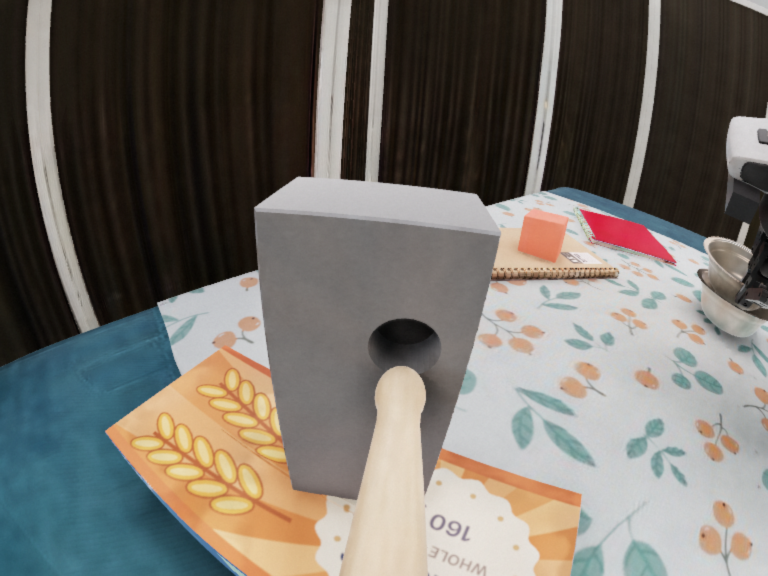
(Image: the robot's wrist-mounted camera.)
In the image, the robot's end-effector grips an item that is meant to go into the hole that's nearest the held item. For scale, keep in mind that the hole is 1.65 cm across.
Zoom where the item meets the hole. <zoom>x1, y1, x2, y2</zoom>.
<zoom>310, 230, 580, 500</zoom>
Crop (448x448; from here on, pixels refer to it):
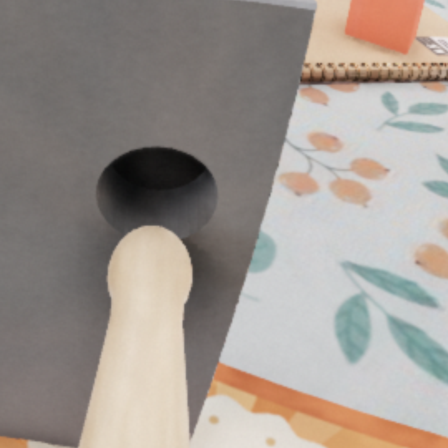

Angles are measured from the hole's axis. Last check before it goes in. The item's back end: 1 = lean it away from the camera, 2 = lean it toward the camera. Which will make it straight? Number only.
2

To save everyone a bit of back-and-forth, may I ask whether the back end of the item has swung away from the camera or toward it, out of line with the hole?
Away

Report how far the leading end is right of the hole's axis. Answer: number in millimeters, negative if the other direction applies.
0

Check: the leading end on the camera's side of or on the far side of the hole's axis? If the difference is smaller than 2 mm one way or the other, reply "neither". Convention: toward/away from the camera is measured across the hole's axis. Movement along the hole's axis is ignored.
Far side

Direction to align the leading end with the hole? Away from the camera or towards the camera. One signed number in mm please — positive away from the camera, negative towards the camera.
-6
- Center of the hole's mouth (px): (156, 197)
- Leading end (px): (153, 233)
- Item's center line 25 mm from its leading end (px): (139, 396)
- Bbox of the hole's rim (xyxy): [95, 146, 218, 242]
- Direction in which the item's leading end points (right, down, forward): [0.09, -0.59, 0.80]
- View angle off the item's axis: 49.4°

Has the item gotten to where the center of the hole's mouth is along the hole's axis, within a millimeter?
Yes
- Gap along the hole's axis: 1 mm
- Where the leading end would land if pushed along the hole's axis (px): (153, 229)
